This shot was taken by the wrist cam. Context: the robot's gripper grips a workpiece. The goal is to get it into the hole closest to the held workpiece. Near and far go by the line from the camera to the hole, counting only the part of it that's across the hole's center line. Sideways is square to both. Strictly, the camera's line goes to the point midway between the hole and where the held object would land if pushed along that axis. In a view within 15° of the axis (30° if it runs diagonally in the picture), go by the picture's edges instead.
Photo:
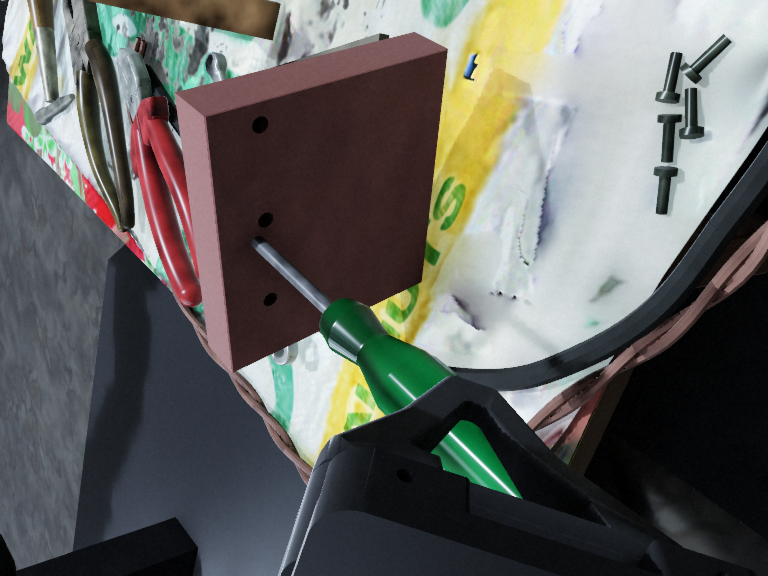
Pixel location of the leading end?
(256, 241)
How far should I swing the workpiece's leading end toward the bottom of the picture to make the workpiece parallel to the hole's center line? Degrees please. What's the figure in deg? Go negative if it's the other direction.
0
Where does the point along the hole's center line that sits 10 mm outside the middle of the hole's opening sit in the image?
(280, 233)
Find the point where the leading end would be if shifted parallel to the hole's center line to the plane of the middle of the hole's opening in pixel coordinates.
(254, 239)
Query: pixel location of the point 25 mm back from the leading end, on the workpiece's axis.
(295, 276)
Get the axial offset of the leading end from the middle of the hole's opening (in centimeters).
0.1
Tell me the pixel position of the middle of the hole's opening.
(265, 220)
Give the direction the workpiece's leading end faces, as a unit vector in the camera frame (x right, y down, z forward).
[-0.62, -0.52, 0.59]
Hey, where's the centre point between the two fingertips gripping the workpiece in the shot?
(454, 425)
